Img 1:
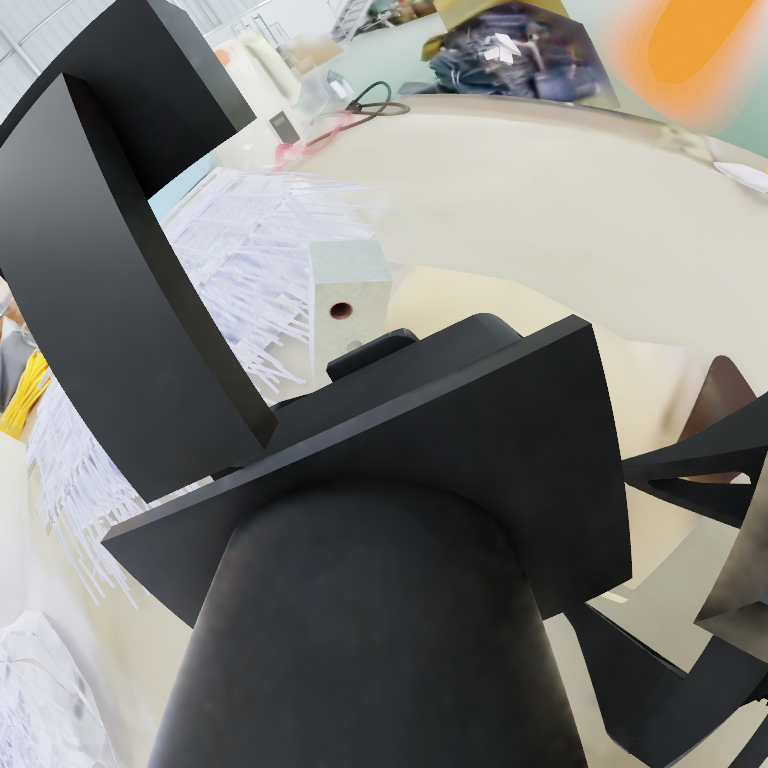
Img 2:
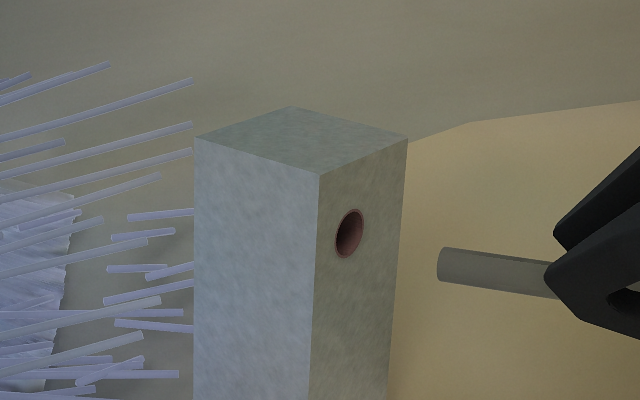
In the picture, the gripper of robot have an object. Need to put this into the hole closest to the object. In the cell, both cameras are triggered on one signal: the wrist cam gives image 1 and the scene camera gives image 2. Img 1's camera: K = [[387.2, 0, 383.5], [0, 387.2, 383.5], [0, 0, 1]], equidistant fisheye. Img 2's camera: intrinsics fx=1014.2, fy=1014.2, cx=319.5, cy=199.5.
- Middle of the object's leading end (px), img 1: (353, 346)
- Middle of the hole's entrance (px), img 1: (341, 311)
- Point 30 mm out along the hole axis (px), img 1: (349, 355)
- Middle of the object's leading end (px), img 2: (441, 263)
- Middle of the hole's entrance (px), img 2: (349, 233)
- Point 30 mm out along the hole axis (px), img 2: (461, 270)
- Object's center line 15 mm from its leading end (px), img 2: (506, 273)
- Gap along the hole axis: 23 mm
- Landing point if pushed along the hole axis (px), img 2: (356, 235)
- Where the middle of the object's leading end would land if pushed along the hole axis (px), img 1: (346, 312)

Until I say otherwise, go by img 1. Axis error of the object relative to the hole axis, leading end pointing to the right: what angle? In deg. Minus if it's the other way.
-13

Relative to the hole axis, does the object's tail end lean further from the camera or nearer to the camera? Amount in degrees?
2° nearer

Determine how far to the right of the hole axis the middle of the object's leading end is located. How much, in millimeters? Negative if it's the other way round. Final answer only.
+3

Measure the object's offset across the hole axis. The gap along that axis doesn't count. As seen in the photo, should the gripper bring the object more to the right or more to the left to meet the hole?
It should bring it more to the left.

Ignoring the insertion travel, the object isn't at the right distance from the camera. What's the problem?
It's too far from the camera.

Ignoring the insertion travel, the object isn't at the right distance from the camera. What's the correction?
Bring it closer to the camera.

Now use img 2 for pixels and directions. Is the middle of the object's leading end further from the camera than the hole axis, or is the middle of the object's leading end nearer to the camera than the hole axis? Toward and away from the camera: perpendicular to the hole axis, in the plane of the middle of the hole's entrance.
Further

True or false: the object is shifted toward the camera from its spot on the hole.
False
